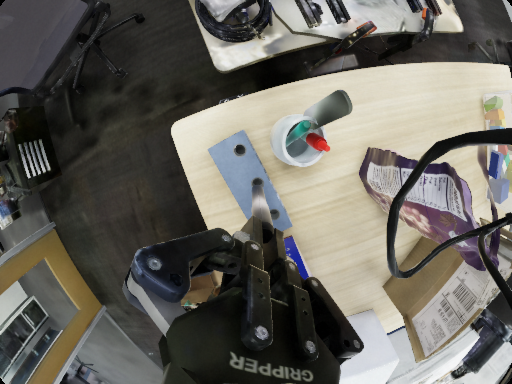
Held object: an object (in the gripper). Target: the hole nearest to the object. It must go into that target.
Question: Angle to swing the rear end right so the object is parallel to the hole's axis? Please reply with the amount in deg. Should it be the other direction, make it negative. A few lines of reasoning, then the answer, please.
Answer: Leading end at [257, 190]
50 mm back along its center line: [259, 204]
If it were straight, that would be at [257, 203]
The difference has a component of 2.2 px right
At about 0.97 px/mm, that's 2.2 / 0.97 = 2.3 mm
Its rear end leans asin(2.3 / 50) = 3° that way, so its leading end points left
=> -3
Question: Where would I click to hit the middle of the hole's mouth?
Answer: [257, 183]
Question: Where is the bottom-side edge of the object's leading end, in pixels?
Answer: [257, 195]
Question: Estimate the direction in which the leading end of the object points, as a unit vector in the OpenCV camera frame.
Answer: [-0.04, -0.30, 0.95]
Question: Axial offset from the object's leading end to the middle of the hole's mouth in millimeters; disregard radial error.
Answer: Can't tell exactly when looking along the axis: about 27 to 59 mm. A look from the side would help.
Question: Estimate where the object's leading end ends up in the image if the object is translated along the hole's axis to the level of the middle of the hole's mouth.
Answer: [257, 183]
